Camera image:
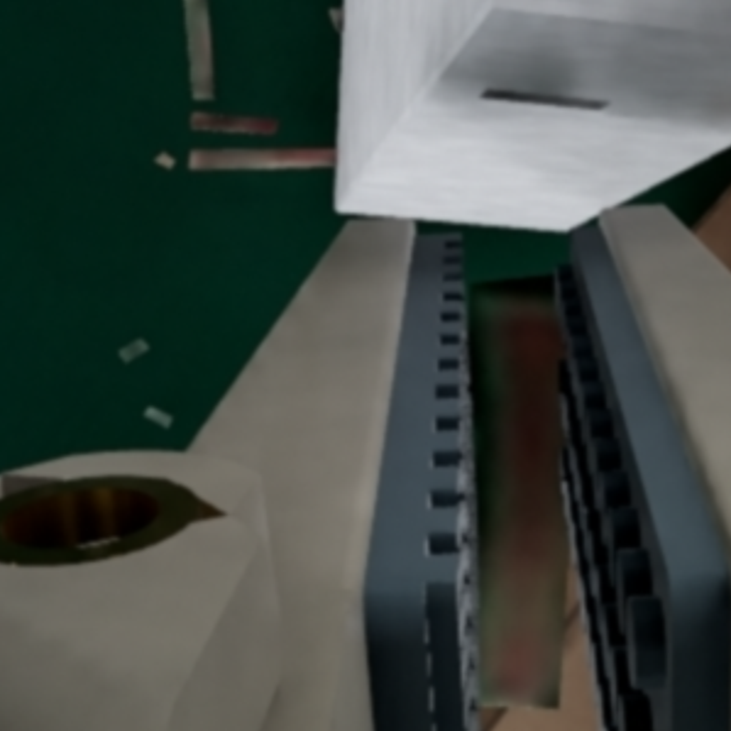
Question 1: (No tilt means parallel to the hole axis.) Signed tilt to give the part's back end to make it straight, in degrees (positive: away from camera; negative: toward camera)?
+6°
